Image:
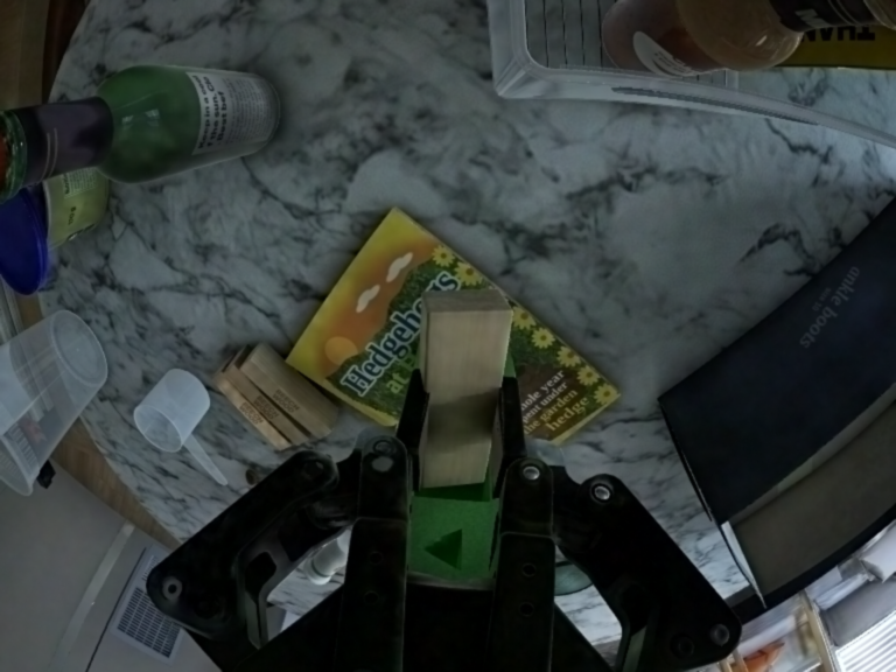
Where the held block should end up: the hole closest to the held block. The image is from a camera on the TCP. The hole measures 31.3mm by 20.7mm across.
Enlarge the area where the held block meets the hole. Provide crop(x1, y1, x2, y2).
crop(310, 260, 610, 560)
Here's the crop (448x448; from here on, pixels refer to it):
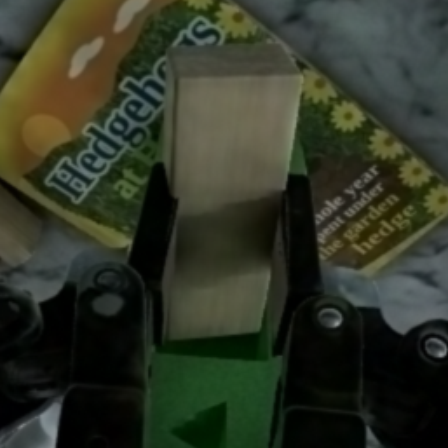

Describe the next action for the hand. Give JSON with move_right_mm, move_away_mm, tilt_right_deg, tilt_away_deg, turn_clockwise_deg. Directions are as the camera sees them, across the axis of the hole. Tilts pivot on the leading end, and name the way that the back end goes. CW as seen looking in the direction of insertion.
{"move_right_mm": 0.4, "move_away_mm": -3.1, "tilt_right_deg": 1, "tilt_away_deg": 0, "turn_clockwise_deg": 12}

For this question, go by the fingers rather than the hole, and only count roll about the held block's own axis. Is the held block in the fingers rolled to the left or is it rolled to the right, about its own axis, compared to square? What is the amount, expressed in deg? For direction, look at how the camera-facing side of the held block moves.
Right, 13°

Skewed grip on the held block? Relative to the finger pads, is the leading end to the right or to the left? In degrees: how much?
Right, 1°

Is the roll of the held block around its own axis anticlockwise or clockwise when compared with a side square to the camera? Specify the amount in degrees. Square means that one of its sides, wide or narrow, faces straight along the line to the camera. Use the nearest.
Anticlockwise, 12°
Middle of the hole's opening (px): (209, 328)
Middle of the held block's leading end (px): (208, 318)
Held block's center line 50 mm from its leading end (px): (218, 167)
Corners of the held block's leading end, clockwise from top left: (159, 302), (248, 294), (260, 333), (165, 343)
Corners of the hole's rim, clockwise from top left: (155, 295), (266, 303), (268, 361), (146, 353)
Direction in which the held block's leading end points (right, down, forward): [-0.04, 0.87, 0.50]
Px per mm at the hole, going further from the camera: 2.8
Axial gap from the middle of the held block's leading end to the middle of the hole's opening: 0.5 mm
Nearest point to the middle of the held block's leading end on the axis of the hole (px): (209, 326)
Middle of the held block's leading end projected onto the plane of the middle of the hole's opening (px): (208, 319)
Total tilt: 1°
